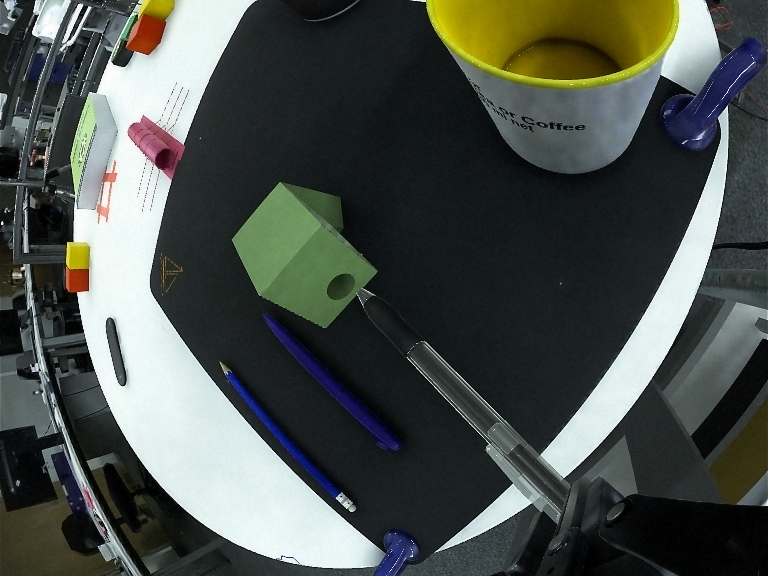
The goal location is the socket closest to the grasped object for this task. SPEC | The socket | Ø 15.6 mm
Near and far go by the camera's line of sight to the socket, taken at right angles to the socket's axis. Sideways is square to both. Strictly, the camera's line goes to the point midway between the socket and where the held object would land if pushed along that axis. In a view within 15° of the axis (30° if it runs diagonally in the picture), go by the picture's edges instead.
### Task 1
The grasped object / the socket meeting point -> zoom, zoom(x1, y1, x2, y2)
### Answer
zoom(320, 230, 440, 350)
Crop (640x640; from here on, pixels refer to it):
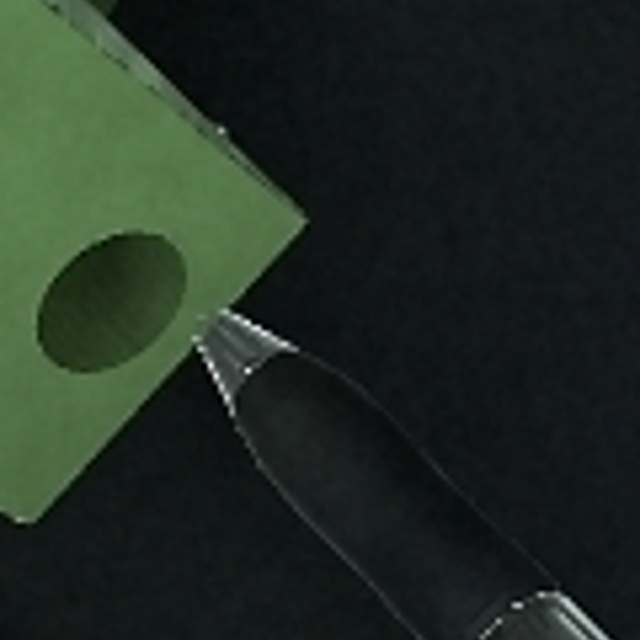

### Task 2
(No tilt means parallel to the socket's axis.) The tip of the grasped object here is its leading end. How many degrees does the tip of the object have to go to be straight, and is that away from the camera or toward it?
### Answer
5°, away from the camera

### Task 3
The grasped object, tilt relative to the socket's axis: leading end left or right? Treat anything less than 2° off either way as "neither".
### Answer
neither

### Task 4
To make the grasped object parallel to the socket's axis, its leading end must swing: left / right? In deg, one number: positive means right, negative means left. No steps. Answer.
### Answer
1

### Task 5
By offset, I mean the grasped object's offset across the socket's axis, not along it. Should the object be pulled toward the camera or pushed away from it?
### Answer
pushed
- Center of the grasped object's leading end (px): (210,323)
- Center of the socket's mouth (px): (112,303)
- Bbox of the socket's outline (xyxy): [36, 232, 186, 372]
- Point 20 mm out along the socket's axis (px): (222,434)
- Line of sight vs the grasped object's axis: 54°
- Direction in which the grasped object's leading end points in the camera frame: [-0.60, -0.59, 0.55]
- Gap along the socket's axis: 13.7 mm
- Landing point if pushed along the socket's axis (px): (134,238)
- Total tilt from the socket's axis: 5°
